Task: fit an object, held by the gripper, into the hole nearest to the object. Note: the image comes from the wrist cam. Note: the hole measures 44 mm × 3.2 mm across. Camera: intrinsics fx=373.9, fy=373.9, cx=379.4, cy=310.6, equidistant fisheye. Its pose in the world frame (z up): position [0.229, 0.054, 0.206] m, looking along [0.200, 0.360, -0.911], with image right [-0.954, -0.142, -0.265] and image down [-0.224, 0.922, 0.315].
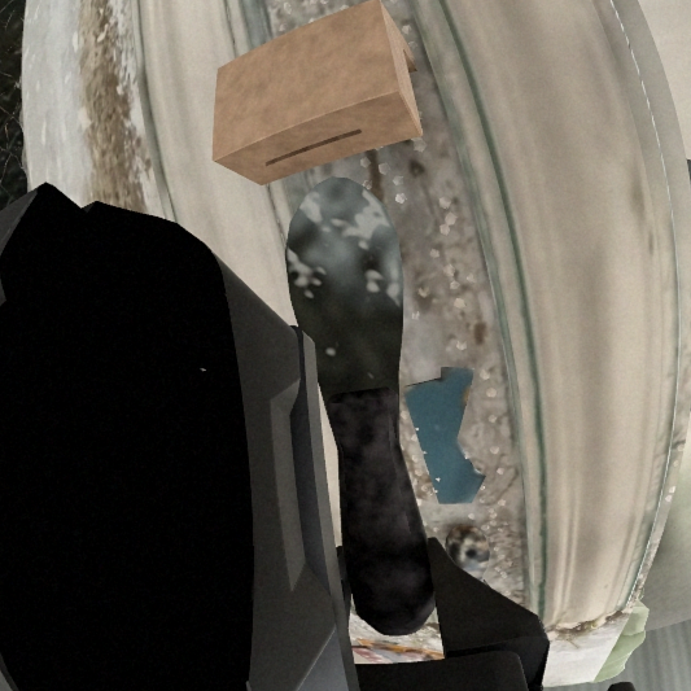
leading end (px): x=332, y=177
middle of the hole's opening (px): x=309, y=148
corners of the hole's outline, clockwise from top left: x=260, y=164, x=359, y=128, x=362, y=132, x=265, y=166
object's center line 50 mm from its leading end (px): x=347, y=304
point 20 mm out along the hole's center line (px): x=313, y=193
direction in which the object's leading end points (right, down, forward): [-0.14, -0.98, 0.14]
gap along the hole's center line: 12.7 mm
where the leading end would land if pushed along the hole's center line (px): x=329, y=149

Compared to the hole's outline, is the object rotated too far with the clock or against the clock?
with

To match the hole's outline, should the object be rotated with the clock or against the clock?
against

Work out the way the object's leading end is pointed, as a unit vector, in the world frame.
[0.38, -0.84, -0.40]

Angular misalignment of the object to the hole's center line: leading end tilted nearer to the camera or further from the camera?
further

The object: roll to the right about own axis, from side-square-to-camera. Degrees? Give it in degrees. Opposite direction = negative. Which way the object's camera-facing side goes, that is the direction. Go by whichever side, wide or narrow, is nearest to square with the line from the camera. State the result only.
-8

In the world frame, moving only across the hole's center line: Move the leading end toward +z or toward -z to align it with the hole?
+z

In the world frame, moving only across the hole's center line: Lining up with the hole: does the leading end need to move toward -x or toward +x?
+x

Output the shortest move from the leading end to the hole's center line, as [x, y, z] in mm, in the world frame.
[6.3, 0.5, 5.4]

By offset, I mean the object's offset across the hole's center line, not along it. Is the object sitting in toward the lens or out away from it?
out
